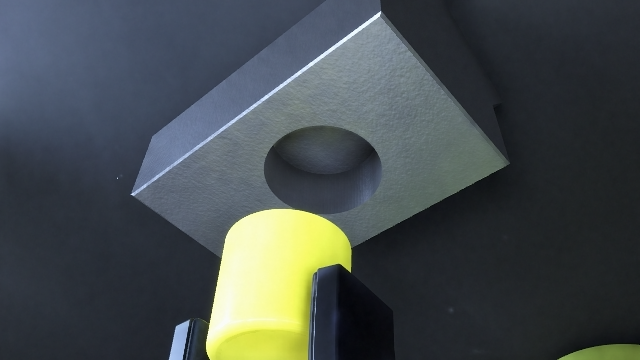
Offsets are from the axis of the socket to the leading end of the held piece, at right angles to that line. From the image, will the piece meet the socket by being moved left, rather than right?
No
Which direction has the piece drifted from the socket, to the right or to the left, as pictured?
It has drifted to the left.
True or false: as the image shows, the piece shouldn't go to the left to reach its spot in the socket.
True
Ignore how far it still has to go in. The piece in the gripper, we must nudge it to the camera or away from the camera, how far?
To the camera, 2.4 mm.
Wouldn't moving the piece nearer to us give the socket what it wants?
Yes
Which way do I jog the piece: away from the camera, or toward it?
toward
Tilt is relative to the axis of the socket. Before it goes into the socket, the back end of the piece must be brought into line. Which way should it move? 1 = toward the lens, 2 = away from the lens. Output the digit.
1
